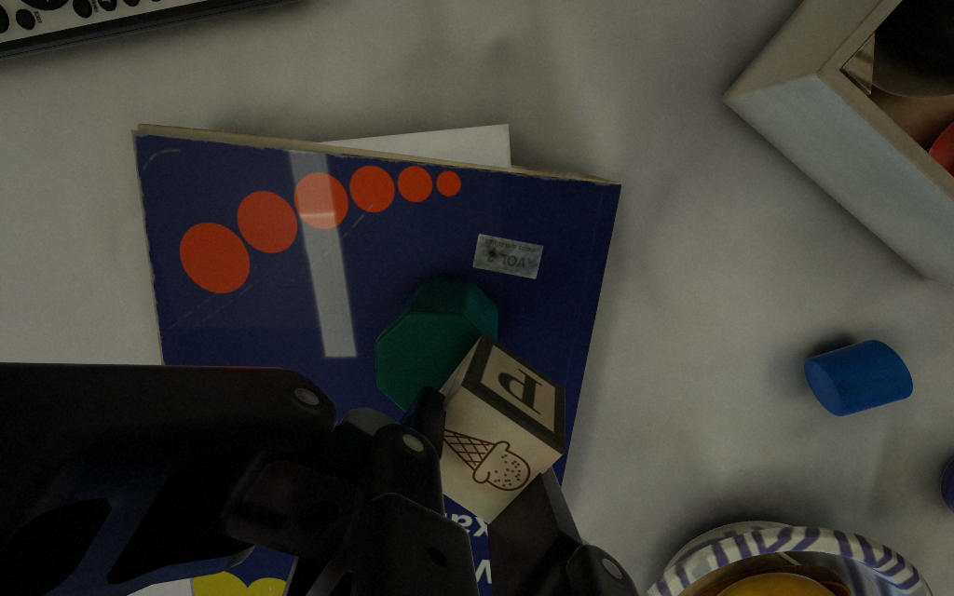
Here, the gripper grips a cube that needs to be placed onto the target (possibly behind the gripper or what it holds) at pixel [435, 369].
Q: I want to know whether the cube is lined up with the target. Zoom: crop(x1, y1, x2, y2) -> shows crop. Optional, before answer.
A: crop(210, 150, 640, 580)
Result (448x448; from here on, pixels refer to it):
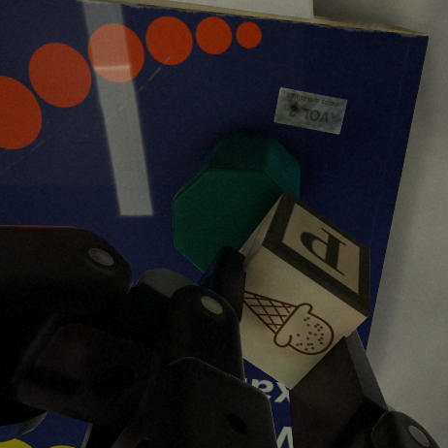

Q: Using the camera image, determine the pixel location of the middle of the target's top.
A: (234, 228)

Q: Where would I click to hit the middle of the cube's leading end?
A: (297, 256)

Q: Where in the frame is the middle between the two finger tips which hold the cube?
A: (269, 314)

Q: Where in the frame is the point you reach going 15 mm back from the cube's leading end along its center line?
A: (289, 287)

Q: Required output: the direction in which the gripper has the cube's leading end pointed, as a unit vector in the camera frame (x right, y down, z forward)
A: [0.18, -0.33, 0.93]

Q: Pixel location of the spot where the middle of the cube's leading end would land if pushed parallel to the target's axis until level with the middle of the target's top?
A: (297, 243)

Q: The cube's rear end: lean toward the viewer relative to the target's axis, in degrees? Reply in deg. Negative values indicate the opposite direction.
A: -3

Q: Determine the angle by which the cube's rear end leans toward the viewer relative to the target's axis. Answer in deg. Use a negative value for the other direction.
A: -3

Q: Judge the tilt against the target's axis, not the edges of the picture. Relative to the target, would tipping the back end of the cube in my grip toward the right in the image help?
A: Yes

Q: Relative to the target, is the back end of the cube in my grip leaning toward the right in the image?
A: No

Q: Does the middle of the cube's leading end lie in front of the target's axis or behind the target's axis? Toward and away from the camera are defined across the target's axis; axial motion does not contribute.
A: behind

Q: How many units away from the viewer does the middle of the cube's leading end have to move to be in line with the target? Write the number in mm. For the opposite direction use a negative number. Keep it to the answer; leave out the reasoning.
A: -1
